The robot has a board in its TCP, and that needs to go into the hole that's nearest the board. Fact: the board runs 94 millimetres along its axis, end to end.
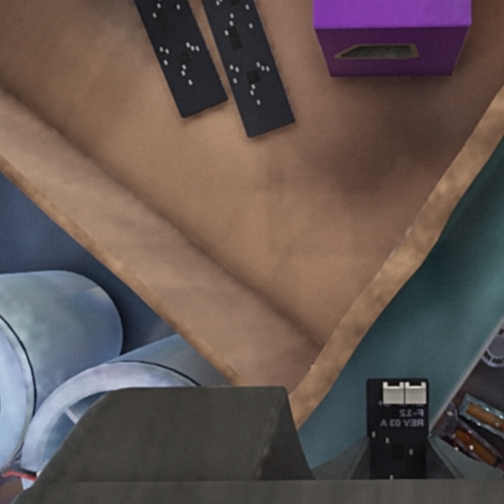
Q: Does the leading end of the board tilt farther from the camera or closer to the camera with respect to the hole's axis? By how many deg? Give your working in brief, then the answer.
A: If it were straight, the board would be seen about 106° from end-on
It's seen about 116° from end-on
Its tail end leans 116 - 106 = 10° farther from the camera, so its leading end points closer to the camera
Final answer: closer, 10°

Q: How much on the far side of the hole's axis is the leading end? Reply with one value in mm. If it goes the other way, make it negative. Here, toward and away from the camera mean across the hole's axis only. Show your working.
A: Leading end at [397, 381], hole at [376, 52]
Gap along the axis ≈ 108.0 mm
Pushed straight in, it lands at [393, 38]
Its miss has a component of 13.5 px closer to the camera
Scale that way ≈ 1.29 px/mm
Offset = 13.5 / 1.29 = 10.5 mm
Final answer: -10.5

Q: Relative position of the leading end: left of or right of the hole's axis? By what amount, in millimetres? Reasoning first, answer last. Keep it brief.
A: Leading end at [397, 381], hole at [376, 52]
Gap along the axis ≈ 108.0 mm
Pushed straight in, it lands at [393, 38]
Its miss has a component of 17.3 px right
Scale that way ≈ 3.02 px/mm
Offset = 17.3 / 3.02 = 5.7 mm
Final answer: right, 5.7 mm

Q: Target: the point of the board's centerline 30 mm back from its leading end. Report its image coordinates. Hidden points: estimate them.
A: [397, 471]

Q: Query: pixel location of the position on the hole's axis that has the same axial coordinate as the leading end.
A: [379, 372]

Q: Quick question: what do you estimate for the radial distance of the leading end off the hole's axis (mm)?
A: 11.9 mm
